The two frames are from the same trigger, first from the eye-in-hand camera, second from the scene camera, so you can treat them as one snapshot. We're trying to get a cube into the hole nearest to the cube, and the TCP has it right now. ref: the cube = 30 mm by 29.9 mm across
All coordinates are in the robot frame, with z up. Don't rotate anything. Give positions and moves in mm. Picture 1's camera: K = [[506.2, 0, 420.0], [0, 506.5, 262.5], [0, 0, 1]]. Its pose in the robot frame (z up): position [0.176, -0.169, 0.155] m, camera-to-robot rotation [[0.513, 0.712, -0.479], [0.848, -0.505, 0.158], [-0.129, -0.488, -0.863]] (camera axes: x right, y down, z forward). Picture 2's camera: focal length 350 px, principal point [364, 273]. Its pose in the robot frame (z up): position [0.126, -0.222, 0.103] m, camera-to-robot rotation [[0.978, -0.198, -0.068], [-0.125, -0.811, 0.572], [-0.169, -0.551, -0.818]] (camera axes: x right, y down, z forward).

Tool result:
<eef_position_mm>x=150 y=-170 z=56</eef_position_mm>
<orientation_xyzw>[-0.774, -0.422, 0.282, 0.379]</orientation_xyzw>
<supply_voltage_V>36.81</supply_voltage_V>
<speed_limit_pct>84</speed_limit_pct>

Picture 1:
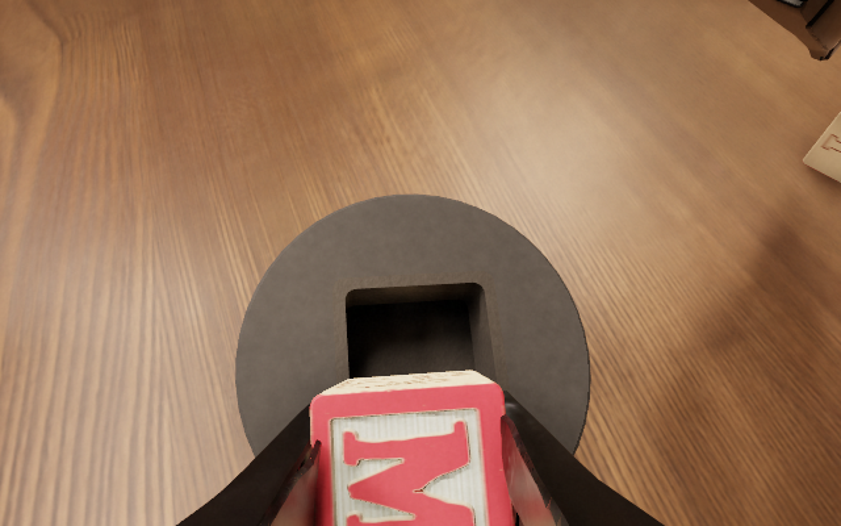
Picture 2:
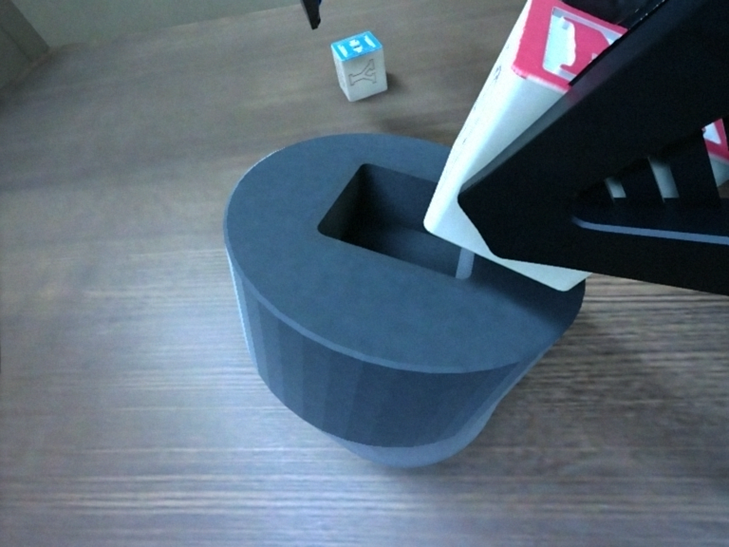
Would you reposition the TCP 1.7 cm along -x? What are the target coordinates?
x=133 y=-170 z=56
